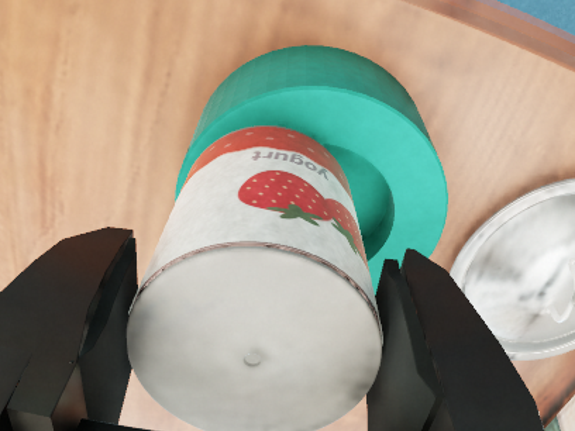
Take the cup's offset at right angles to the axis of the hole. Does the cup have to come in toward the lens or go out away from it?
out

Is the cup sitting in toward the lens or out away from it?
in

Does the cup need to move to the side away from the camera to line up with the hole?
Yes

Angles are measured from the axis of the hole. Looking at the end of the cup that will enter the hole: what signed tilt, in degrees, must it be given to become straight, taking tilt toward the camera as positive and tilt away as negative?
8°

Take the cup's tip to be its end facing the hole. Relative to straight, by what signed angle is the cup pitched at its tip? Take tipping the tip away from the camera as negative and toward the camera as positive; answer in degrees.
-8°

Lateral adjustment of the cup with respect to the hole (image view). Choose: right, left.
Right

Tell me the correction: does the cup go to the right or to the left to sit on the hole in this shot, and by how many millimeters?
To the right, 12.2 millimeters

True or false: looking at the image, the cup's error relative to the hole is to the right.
False
